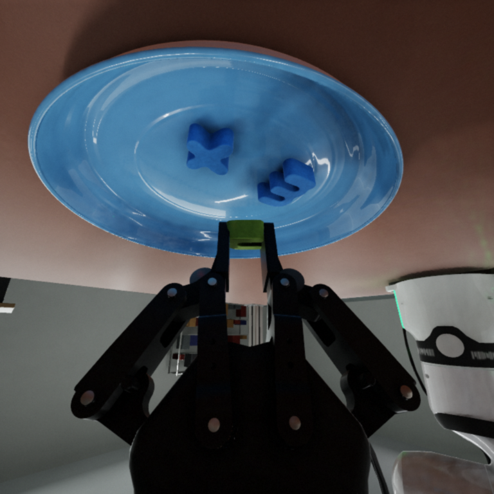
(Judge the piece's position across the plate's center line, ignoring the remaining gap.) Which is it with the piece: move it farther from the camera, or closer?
Move it farther from the camera, 3.0 mm.
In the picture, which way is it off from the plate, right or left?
right
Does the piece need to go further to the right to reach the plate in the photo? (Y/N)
N
